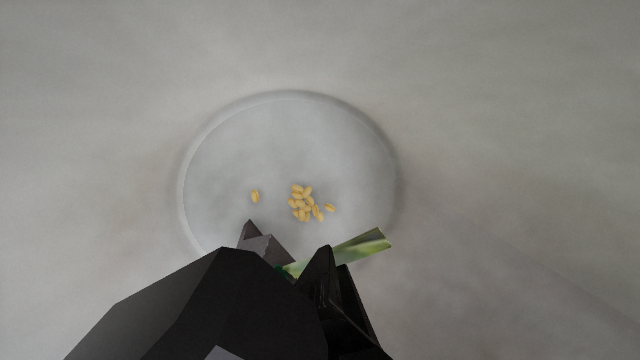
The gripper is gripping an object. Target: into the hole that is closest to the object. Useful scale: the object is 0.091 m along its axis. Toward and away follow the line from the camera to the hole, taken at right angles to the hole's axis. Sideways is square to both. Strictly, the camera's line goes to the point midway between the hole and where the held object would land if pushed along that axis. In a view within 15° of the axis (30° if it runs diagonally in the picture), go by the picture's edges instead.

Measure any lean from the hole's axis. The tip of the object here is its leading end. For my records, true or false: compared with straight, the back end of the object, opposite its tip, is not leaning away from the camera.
True

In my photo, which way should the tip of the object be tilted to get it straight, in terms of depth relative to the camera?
Toward the camera

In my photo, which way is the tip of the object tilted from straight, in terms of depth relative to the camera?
Away from the camera

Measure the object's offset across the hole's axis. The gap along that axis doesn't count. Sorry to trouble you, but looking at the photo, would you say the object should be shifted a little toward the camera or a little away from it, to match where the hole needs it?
toward

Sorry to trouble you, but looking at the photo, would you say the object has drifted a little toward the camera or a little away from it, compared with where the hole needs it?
away

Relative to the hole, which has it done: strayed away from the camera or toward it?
away

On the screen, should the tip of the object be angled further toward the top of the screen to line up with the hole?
Yes

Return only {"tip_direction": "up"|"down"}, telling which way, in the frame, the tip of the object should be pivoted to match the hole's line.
{"tip_direction": "up"}
